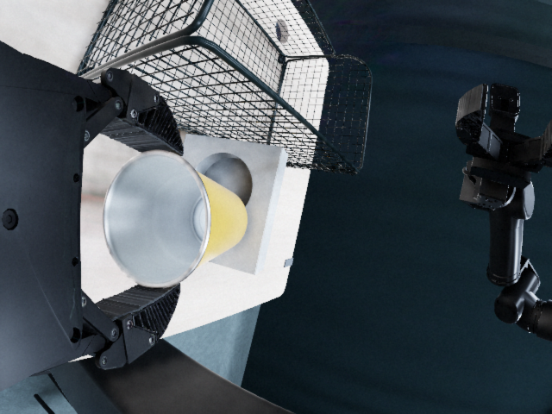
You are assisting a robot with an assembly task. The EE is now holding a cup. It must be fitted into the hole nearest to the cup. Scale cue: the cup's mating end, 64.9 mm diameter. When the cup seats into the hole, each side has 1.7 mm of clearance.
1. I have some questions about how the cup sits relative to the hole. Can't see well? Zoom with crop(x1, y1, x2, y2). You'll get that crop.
crop(80, 90, 290, 300)
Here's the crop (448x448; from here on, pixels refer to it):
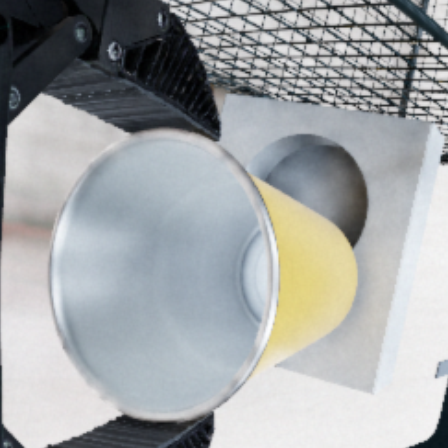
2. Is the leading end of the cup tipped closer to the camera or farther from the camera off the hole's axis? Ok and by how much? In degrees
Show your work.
If it were straight, the cup would be seen about 23° from end-on
It's seen about 23° from end-on
Its back end leans 23 - 23 = 0°
Final answer: 0 degrees
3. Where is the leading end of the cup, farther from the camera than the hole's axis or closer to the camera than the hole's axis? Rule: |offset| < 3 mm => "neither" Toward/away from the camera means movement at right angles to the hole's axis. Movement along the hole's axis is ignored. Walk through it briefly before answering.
Leading end at [296, 276], hole at [297, 205]
Gap along the axis ≈ 2.7 mm
Pushed straight in, it lands at [298, 276]
Its miss has a component of 11.4 px closer to the camera
Scale that way ≈ 1.98 px/mm
Offset = 11.4 / 1.98 = 5.8 mm
Final answer: Closer
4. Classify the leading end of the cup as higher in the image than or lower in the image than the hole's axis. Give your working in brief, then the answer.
Leading end at [296, 276], hole at [297, 205]
Gap along the axis ≈ 2.7 mm
Pushed straight in, it lands at [298, 276]
Its miss has a component of 70.5 px down in the image
Scale that way ≈ 2.16 px/mm
Offset = 70.5 / 2.16 = 32.6 mm
Final answer: Lower
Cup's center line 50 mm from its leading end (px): [244, 276]
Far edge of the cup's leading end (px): [239, 266]
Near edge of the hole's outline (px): [367, 214]
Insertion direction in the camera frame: [0.19, 0.05, 0.98]
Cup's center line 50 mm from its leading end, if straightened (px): [244, 276]
